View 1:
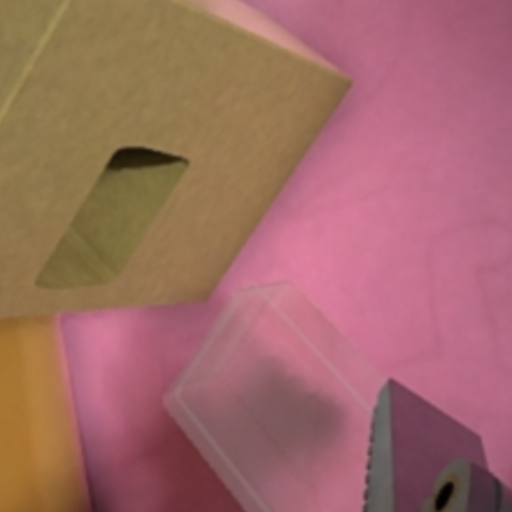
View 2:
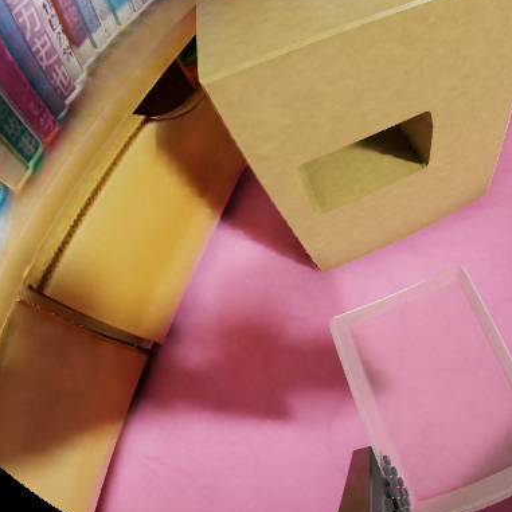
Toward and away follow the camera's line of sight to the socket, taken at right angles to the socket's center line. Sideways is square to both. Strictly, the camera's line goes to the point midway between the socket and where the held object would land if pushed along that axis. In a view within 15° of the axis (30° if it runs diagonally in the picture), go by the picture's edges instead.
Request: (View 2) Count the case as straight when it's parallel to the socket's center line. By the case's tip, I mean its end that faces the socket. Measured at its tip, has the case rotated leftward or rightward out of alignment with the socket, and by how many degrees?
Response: Rightward, 3°
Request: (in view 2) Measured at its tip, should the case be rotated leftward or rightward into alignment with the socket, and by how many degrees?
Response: Leftward, 3°
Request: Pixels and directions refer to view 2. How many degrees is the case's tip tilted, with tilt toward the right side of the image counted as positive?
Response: 3°
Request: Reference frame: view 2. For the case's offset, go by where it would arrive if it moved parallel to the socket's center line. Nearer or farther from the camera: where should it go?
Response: nearer
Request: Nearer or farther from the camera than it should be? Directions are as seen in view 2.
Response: farther
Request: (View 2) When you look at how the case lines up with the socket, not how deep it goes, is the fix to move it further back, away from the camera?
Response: No
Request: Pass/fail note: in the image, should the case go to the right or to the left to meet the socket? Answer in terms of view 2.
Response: To the right
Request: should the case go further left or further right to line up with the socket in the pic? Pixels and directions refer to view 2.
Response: further right
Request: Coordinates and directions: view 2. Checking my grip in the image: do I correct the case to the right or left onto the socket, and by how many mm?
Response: Right, 9.7 mm
